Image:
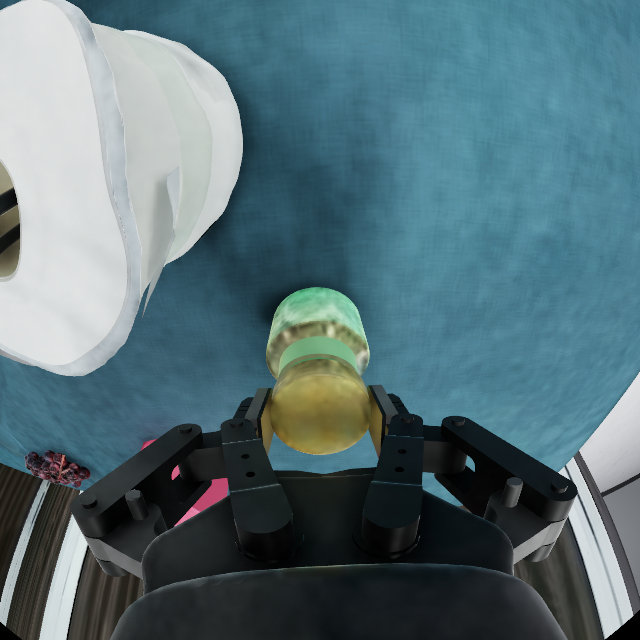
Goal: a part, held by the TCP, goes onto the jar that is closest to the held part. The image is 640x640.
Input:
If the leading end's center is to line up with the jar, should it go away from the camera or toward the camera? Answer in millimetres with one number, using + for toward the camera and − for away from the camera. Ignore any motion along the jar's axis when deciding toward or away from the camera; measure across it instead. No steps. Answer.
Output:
-0.6
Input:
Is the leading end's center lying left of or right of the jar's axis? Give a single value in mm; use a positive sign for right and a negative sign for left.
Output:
0.6
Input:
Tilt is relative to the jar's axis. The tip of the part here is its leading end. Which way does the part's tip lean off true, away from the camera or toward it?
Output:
Away
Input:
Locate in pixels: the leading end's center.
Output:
(320, 400)
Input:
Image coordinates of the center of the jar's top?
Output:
(318, 383)
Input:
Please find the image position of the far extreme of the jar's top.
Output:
(319, 408)
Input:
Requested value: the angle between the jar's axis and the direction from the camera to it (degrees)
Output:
47
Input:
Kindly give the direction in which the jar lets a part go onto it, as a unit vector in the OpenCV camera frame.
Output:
[-0.02, -0.59, 0.81]
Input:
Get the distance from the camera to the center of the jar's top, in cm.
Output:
17.0 cm
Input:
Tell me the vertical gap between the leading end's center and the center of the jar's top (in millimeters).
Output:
12.1
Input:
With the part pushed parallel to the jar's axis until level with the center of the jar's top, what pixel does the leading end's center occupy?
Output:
(319, 382)
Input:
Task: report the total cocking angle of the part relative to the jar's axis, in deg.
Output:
15
